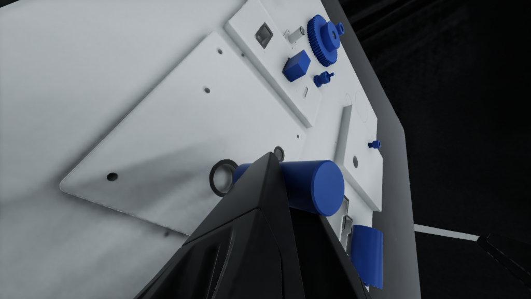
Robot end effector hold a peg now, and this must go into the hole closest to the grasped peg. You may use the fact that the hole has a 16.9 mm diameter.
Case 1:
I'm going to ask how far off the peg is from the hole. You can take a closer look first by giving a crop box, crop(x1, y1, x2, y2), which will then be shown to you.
crop(140, 69, 370, 299)
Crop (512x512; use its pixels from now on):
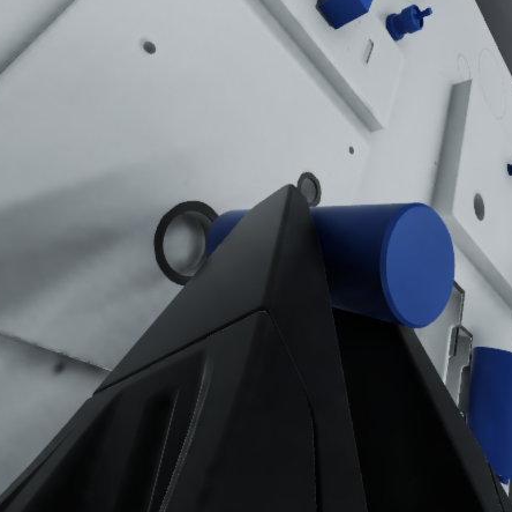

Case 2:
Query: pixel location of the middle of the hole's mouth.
(193, 243)

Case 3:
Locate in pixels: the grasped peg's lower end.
(236, 244)

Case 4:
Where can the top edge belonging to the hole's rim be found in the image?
(194, 210)

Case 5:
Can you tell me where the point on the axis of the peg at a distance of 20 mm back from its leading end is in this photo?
(286, 249)

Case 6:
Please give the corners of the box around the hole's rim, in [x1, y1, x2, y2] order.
[163, 210, 220, 276]

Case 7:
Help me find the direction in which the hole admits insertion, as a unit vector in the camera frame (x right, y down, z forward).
[-0.67, 0.13, 0.73]

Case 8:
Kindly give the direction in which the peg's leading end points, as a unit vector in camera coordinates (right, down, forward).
[-0.59, 0.09, 0.81]

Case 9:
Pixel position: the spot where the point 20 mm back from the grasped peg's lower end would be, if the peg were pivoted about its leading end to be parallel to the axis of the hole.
(295, 243)

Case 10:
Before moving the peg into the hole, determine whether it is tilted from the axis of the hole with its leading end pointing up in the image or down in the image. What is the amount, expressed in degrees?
up, 3°

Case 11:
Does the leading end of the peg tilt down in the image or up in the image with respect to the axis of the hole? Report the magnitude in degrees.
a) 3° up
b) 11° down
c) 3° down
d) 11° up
a

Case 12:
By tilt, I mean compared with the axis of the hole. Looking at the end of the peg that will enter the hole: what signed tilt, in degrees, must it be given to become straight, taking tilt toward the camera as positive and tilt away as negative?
7°
